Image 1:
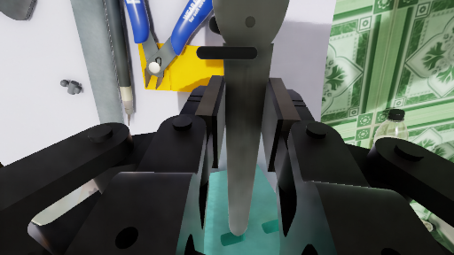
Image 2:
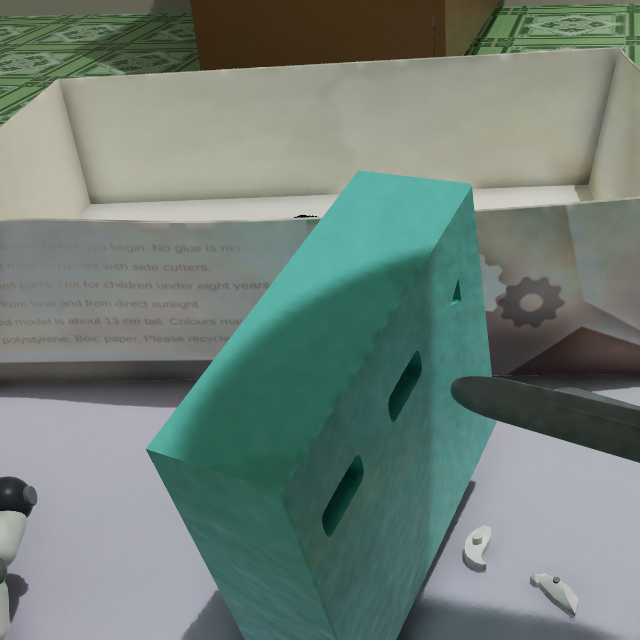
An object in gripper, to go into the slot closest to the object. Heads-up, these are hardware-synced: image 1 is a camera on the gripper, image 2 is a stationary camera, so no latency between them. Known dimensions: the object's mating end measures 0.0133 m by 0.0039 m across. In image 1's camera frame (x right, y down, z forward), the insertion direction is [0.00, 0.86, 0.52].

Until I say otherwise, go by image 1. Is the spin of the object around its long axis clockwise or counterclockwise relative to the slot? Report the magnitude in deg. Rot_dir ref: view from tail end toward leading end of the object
Clockwise, 15°
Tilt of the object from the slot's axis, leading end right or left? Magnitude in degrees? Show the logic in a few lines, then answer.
Leading end at (237, 234)
50 mm back along its center line: (240, 179)
If it were straight, that would be at (240, 181)
The difference has a component of 0.5 px left
At about 1.84 px/mm, that's 0.5 / 1.84 = 0.3 mm
Its tail end leans asin(0.3 / 50) = 0° that way
So: 0°
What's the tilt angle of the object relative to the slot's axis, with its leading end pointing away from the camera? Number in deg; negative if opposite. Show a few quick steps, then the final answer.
If it were straight, the object would be seen about 30° from end-on
It's seen about 32° from end-on
Its tail end leans 32 - 30 = 2° away from the camera, so its leading end points towards the camera
So: -2
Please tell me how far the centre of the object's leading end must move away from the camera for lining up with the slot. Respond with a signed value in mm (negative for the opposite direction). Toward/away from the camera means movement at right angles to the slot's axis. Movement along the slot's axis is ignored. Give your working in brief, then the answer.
Image 1: leading end at (237, 234), slot at (233, 237)
Image 2: leading end at (451, 386), slot at (405, 385)
Let g be the gap along the axis, d the offset away from image 1's camera, and s the offset to the right in image 1
s ≈ 3.2 mm
In image 1 it looks 2.2 mm out along the axis: 0.49 g + 0.87 d - 0.02 s = 2.2
In image 2 it looks 9.9 mm out along the axis: 0.93 g + 0.19 d - 0.31 s = 9.9
Solving: g = 12.6 mm, d = -4.5 mm
So: +4.5
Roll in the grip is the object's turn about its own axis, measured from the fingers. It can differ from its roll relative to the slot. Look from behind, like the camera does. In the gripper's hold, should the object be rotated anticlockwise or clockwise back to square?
It should be rotated clockwise by 5 degrees.
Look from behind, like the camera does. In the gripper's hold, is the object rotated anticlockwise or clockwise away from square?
It's rotated anticlockwise by 5 degrees.
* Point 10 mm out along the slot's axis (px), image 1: (233, 229)
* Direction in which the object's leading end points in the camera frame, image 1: [0.00, 0.88, 0.48]
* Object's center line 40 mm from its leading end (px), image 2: (635, 434)
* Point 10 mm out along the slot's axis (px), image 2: (445, 395)
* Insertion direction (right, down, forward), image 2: [-0.87, -0.18, 0.46]
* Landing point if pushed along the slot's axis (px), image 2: (399, 374)
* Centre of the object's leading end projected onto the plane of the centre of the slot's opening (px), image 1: (237, 244)
